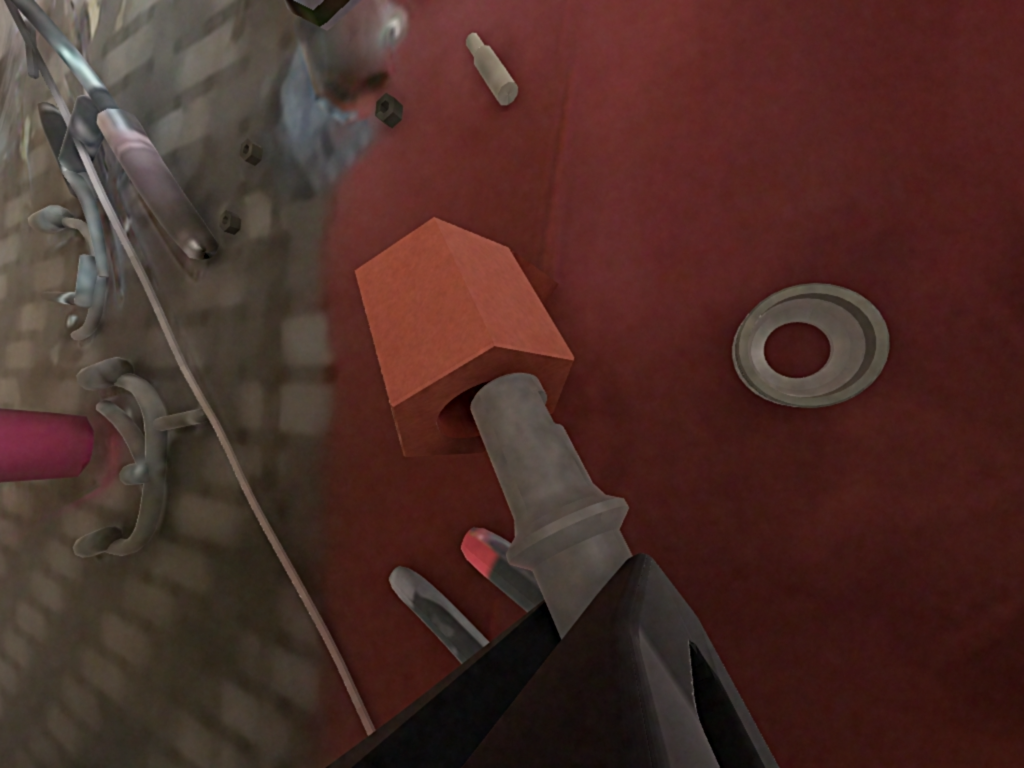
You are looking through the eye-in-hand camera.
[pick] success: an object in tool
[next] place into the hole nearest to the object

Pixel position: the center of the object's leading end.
(504, 393)
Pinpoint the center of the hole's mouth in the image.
(486, 410)
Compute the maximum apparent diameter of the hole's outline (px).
103 px
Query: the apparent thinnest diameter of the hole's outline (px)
48 px
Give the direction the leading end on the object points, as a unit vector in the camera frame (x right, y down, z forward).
[-0.38, -0.79, 0.49]
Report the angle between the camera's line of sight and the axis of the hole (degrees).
62°
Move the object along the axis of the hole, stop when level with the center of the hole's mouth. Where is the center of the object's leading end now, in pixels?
(500, 386)
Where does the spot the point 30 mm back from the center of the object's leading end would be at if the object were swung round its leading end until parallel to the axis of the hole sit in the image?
(562, 523)
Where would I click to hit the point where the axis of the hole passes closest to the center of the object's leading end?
(489, 417)
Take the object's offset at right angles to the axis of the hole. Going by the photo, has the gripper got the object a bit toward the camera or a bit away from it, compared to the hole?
A bit toward the camera, 7.8 mm.
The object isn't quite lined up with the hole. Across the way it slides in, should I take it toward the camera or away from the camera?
away
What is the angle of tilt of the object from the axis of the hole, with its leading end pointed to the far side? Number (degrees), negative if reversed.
0
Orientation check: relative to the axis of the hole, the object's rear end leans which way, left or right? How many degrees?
0°
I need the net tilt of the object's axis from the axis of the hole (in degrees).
1°
